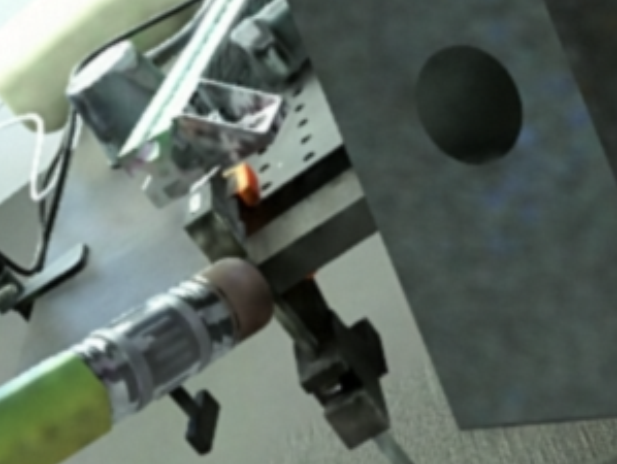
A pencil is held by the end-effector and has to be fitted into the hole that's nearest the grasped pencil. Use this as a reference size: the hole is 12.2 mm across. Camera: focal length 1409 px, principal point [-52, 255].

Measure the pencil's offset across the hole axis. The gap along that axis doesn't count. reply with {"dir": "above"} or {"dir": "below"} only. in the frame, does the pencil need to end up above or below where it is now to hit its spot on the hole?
{"dir": "above"}
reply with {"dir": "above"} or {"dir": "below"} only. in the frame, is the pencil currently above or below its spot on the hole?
{"dir": "below"}
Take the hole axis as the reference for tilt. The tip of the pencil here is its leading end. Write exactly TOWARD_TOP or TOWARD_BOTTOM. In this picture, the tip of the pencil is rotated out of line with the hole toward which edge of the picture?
TOWARD_TOP
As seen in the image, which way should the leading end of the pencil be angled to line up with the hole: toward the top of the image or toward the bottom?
bottom
